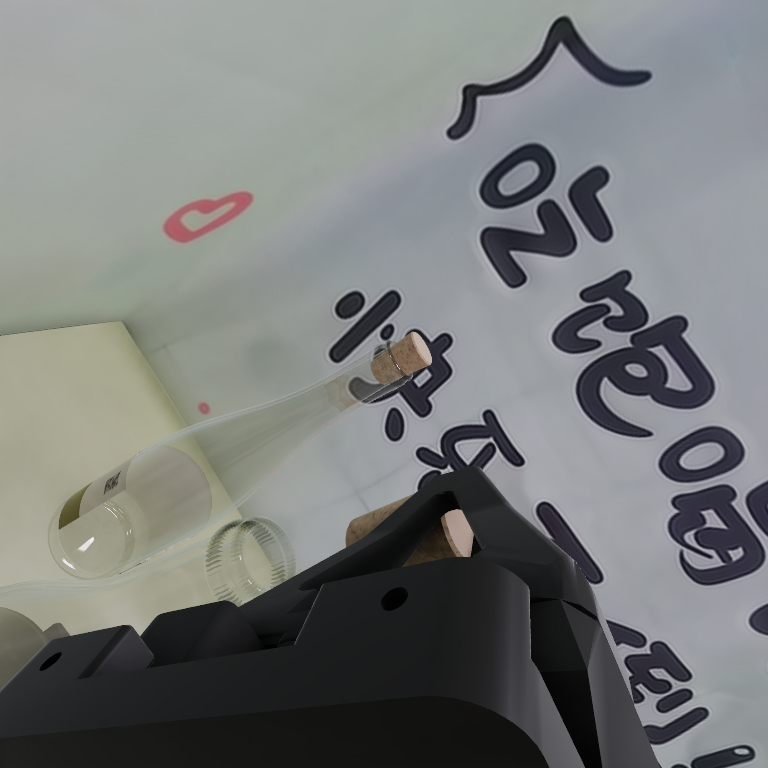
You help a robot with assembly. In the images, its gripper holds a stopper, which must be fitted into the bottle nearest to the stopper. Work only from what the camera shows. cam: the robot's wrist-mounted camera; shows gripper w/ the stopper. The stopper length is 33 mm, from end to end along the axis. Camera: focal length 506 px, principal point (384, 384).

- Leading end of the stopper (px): (359, 546)
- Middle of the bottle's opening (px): (270, 555)
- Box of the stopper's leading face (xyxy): [343, 518, 375, 575]
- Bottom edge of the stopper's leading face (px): (368, 574)
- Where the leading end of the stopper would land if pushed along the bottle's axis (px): (277, 582)

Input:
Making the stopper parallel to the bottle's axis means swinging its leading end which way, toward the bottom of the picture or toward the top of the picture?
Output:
Down

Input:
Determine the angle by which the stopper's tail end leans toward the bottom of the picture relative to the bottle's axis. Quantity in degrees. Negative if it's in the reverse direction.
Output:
7

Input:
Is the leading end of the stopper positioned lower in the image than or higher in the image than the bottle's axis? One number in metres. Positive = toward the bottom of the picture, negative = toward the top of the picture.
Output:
0.0088

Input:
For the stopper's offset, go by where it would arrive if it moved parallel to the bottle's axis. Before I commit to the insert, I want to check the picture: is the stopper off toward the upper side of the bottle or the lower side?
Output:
It's off toward the lower side in the picture.

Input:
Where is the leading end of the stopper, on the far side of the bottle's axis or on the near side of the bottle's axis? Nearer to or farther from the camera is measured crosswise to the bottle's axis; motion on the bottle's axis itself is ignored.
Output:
Near side
